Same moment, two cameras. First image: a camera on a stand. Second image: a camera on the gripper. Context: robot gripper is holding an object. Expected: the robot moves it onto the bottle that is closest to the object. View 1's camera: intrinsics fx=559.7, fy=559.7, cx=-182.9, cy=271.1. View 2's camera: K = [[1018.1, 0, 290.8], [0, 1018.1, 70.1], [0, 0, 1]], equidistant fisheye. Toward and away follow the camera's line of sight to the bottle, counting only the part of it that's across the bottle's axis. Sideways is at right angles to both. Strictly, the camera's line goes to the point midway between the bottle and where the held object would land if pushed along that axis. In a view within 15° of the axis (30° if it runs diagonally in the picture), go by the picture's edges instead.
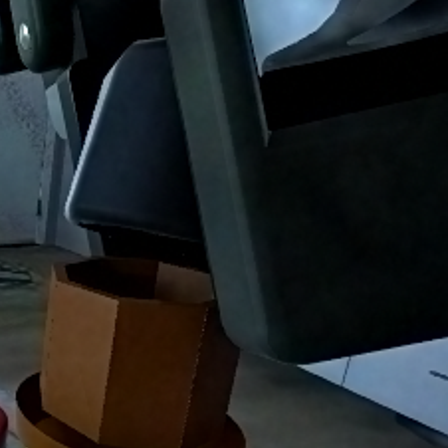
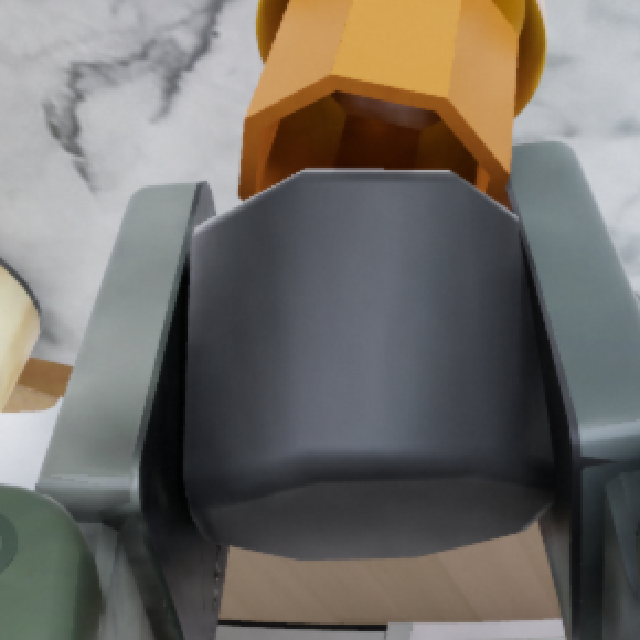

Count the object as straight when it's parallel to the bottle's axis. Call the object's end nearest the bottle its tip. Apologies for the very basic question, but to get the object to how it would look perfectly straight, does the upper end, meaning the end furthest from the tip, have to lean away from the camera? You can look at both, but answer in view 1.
No

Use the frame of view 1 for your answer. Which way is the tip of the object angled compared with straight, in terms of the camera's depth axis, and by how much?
Toward the camera, 16°

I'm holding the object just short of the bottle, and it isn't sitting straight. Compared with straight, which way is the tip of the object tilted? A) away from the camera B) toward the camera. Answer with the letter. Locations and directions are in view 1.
B

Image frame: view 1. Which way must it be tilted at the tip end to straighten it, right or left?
right

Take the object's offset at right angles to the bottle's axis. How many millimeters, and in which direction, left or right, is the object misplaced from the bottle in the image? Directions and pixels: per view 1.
2.7 mm, right

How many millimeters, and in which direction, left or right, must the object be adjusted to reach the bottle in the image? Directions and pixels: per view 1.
2.7 mm, left

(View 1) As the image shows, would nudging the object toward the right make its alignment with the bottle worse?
Yes
